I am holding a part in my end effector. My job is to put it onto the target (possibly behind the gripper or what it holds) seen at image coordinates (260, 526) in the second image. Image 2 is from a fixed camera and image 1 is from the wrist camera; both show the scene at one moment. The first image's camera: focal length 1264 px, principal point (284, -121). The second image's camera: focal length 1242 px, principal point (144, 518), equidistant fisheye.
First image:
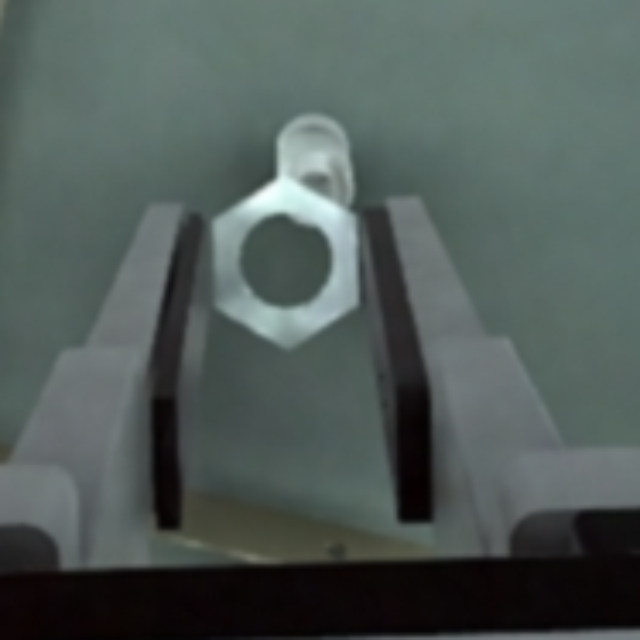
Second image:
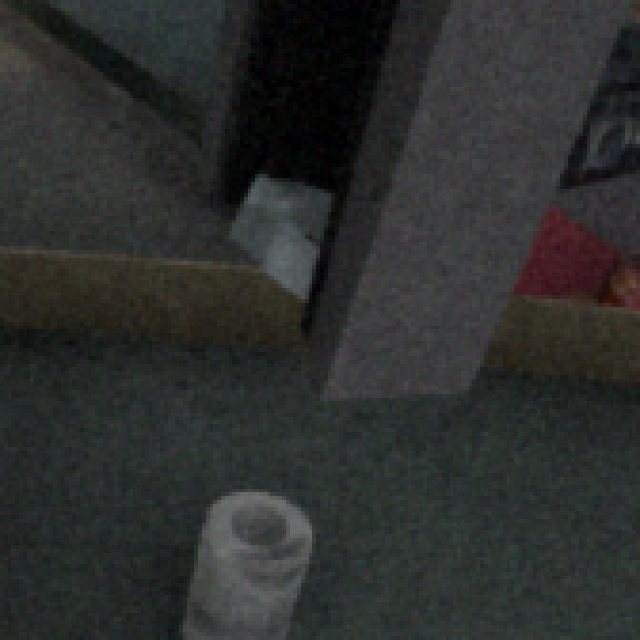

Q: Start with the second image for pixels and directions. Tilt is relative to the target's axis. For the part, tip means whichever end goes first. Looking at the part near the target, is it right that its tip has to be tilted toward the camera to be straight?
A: No
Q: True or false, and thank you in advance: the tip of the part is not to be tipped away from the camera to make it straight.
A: False
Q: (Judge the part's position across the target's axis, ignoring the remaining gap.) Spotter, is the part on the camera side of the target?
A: No
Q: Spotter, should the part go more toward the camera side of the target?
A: Yes
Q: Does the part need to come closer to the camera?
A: Yes.
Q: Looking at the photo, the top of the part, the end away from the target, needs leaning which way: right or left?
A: left
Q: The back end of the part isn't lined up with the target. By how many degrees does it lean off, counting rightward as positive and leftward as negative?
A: +17°
